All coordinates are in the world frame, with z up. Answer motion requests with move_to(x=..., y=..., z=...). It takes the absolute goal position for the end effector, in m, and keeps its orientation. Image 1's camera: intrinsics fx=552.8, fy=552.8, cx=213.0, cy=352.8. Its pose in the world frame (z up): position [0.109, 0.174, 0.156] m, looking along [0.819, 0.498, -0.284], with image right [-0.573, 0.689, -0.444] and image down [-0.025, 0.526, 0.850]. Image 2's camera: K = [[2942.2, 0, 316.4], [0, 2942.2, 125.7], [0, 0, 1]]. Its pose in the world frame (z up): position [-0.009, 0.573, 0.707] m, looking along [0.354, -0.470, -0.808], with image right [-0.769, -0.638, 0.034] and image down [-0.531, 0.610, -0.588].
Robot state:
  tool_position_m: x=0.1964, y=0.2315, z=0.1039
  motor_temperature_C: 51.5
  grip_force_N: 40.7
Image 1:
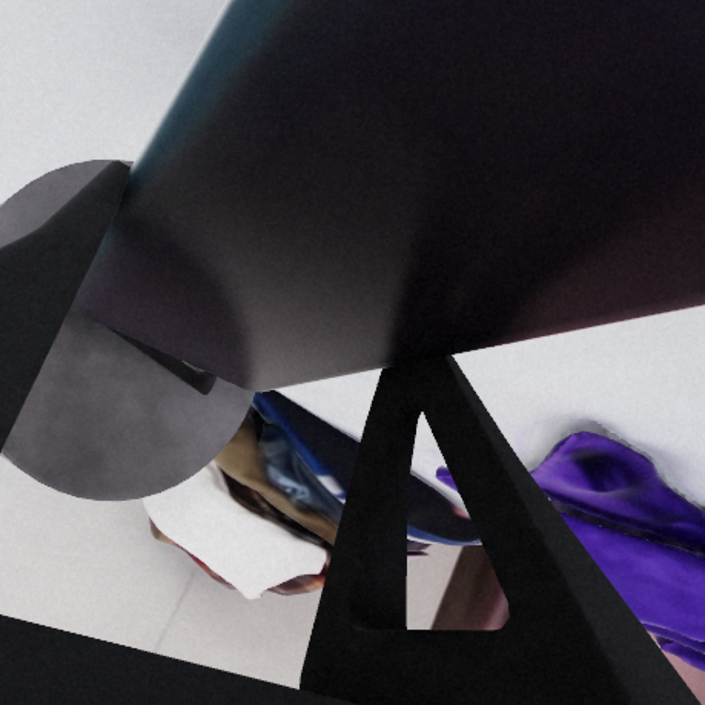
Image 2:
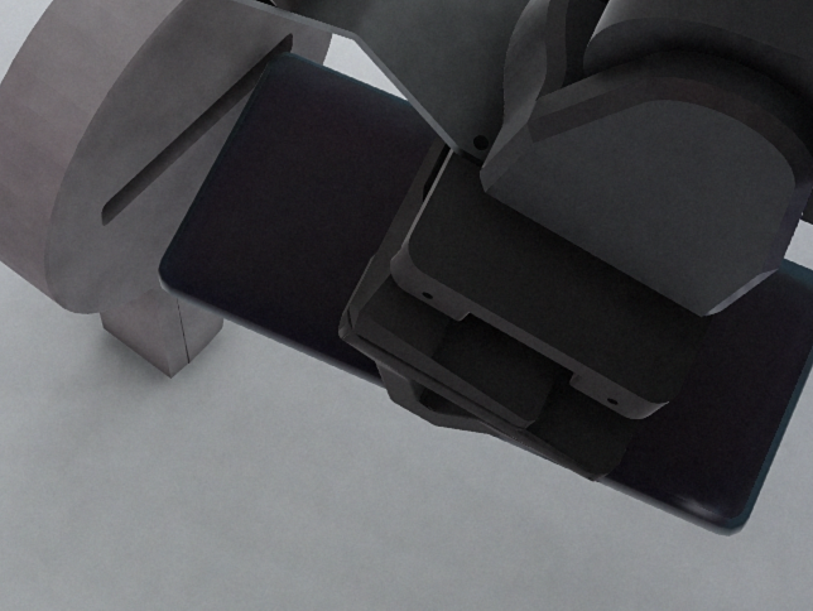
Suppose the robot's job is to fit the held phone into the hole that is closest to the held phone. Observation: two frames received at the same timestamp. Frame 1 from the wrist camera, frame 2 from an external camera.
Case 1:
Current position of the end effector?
x=0.1964, y=0.2315, z=0.1039

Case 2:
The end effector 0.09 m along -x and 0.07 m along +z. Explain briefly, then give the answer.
Now at x=0.1964, y=0.2315, z=0.1039
Move by x=-0.0900, y=0.0000, z=0.0700
x: 0.1964 - 0.0900 = 0.1064
y: 0.2315 + 0.0000 = 0.2315
z: 0.1039 + 0.0700 = 0.1739
=> move_to(x=0.1064, y=0.2315, z=0.1739)

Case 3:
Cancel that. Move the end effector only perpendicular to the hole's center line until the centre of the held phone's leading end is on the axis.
move_to(x=0.1964, y=0.2257, z=0.1039)
